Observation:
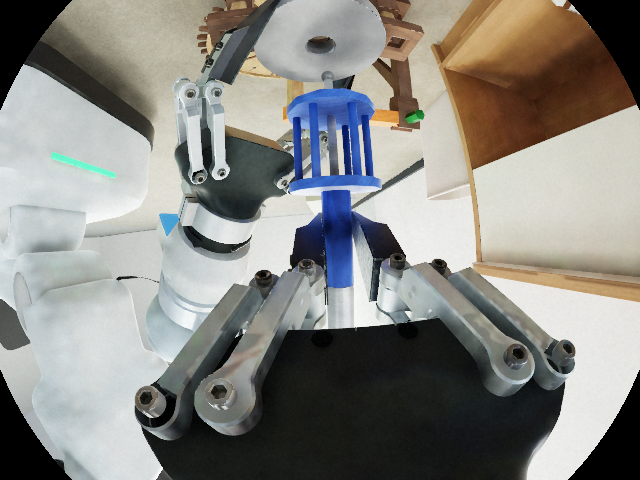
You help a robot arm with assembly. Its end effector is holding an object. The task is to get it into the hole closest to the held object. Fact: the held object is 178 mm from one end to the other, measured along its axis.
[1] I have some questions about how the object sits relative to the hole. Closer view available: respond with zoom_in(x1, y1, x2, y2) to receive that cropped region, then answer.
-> zoom_in(260, 10, 380, 130)
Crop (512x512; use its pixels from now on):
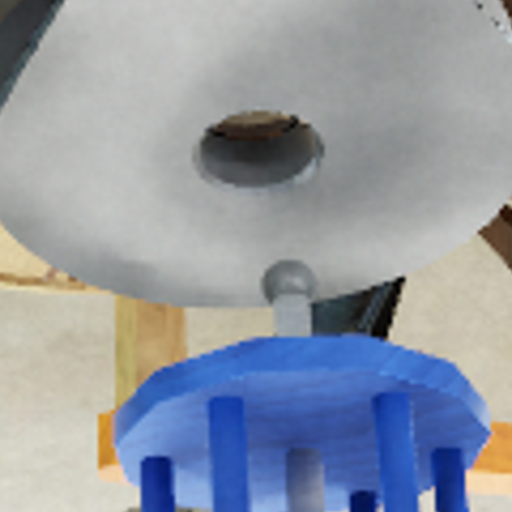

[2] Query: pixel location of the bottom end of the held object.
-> (287, 263)

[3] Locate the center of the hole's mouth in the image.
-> (258, 154)

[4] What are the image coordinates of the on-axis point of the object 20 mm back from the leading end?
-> (296, 377)

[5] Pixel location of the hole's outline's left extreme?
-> (197, 161)

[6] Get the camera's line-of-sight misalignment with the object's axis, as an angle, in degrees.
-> 56°

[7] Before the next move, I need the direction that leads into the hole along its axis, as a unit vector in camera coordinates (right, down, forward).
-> [-0.08, -1.00, 0.00]

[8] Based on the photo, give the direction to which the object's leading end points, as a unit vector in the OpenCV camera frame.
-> [-0.05, -0.99, -0.11]

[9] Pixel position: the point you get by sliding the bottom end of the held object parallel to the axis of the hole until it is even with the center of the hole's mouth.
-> (278, 193)

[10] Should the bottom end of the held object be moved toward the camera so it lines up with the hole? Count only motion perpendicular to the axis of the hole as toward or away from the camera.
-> Yes

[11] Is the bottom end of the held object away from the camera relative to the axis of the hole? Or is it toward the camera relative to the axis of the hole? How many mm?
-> Away, 9 mm

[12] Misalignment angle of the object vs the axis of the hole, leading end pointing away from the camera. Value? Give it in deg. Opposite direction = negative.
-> -6
